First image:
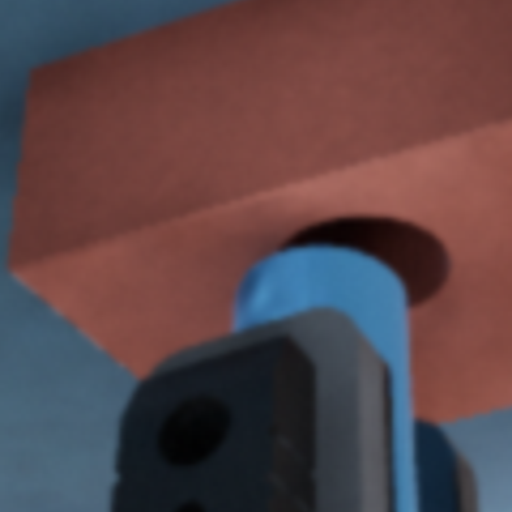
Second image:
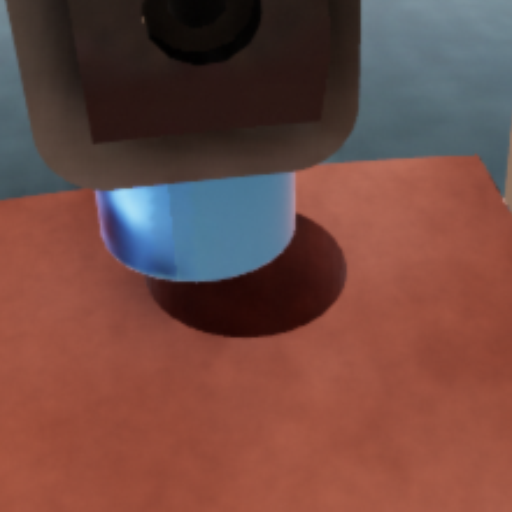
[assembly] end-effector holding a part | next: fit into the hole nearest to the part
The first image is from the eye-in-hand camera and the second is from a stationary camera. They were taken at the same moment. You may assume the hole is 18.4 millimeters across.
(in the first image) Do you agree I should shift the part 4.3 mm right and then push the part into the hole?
Not yet. Tilt the part's rear end 5° away from the camera, pivoting on its leading end. Then make that move, and guide it straight in.
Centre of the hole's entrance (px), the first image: (361, 269)
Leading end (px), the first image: (321, 299)
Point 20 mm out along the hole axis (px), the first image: (369, 441)
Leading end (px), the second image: (198, 226)
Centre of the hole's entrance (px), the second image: (245, 265)
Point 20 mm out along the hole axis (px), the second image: (234, 69)
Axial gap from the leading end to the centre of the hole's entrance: 3.6 mm
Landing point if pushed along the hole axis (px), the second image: (201, 257)
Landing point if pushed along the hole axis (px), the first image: (320, 270)
